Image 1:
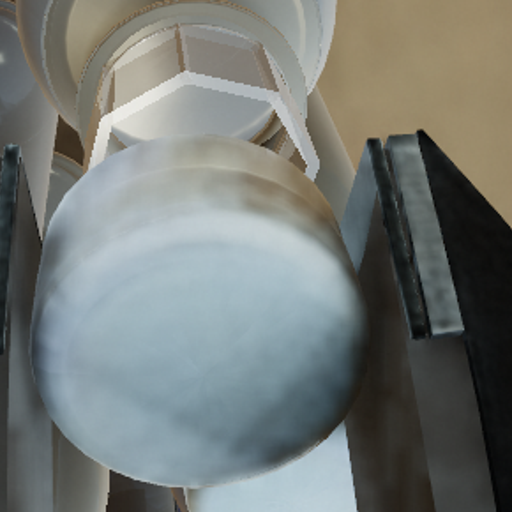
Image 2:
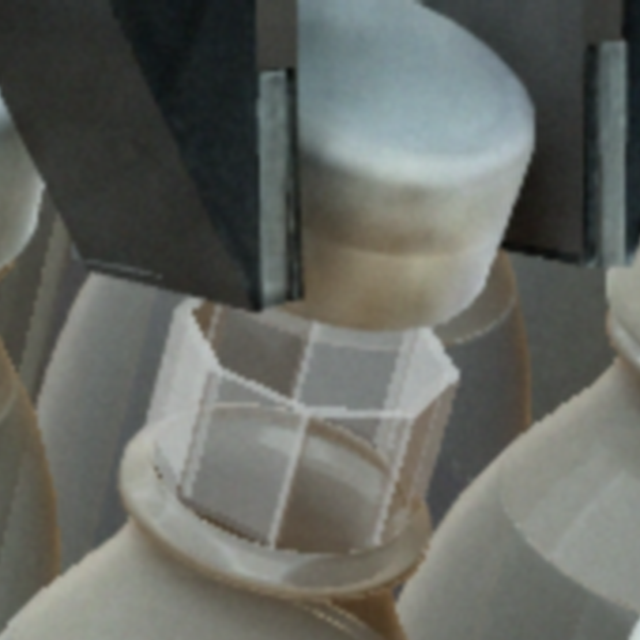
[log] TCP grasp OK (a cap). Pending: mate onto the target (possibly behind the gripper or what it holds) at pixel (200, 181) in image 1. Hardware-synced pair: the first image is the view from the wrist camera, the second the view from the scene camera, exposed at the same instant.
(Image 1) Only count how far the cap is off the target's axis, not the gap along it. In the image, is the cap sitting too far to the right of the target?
No
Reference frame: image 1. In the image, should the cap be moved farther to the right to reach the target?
Yes
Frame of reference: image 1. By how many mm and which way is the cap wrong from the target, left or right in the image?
2.1 mm left
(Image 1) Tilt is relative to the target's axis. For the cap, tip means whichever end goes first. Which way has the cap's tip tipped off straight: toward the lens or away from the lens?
Away from the lens, by 5°.
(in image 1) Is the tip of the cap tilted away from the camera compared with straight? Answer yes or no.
yes
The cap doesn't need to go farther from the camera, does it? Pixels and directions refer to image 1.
No, it doesn't.
